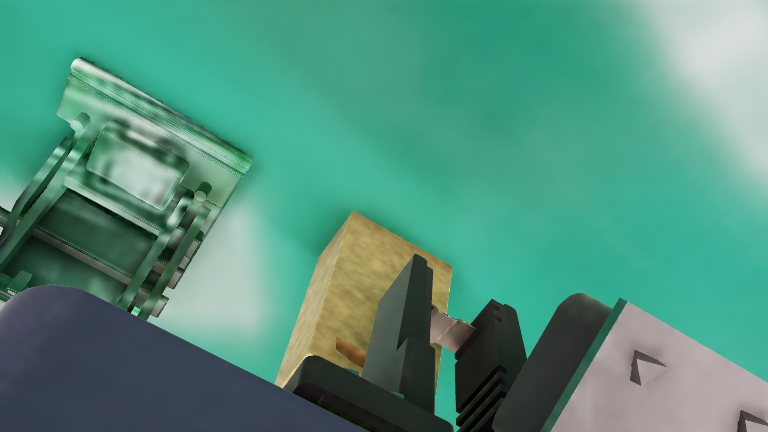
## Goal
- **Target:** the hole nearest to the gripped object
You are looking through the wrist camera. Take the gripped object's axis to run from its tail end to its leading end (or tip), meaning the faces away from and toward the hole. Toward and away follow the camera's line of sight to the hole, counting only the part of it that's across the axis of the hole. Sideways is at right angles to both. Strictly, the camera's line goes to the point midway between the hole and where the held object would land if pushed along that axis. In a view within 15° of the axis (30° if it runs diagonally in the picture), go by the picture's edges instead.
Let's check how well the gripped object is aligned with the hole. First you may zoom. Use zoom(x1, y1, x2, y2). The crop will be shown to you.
zoom(300, 222, 510, 432)
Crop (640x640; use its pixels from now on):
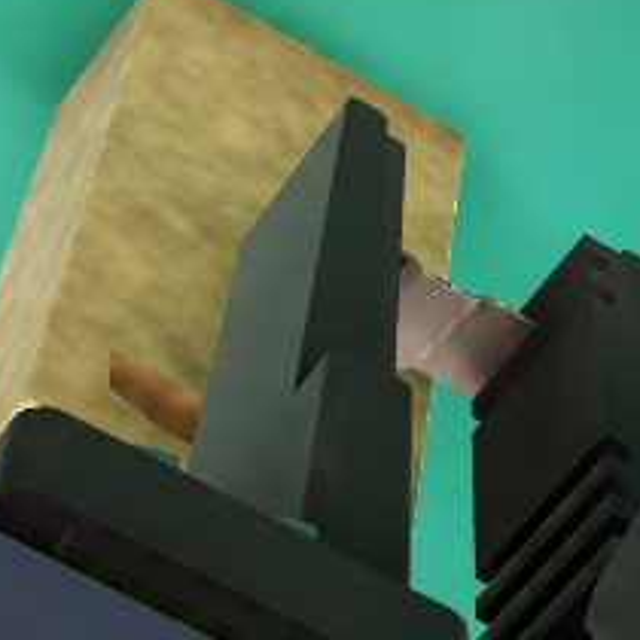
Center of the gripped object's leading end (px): (387, 348)
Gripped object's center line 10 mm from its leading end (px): (456, 277)
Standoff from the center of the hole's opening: 1.8 cm
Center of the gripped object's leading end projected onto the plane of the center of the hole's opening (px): (276, 462)
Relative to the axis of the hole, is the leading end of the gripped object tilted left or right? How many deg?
0°
